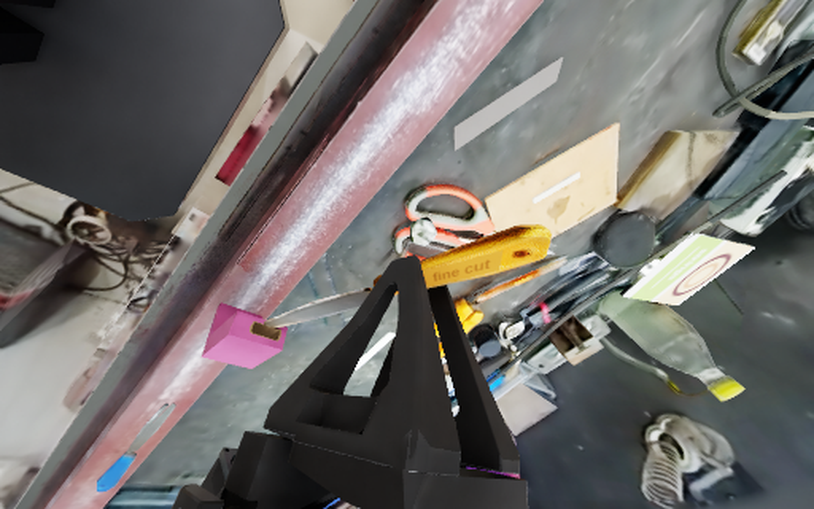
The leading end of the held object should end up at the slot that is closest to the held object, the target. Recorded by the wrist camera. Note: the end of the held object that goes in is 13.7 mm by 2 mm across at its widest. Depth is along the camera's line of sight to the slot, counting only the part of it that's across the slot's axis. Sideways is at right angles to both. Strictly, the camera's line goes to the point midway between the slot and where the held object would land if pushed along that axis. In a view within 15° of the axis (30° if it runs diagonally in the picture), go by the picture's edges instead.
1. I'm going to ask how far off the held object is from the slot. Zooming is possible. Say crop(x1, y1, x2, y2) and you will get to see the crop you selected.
crop(200, 210, 360, 370)
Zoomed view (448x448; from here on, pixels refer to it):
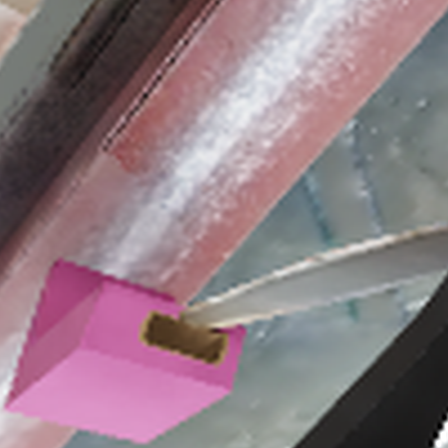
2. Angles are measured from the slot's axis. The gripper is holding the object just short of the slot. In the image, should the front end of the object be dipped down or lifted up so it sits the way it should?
down
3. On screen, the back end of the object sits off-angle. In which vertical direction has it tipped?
Down
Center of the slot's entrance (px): (185, 338)
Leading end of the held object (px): (187, 321)
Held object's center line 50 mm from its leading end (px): (310, 286)
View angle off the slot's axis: 30 degrees
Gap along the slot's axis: 2.6 mm
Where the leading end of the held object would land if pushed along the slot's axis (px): (182, 324)
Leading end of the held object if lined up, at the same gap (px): (190, 335)
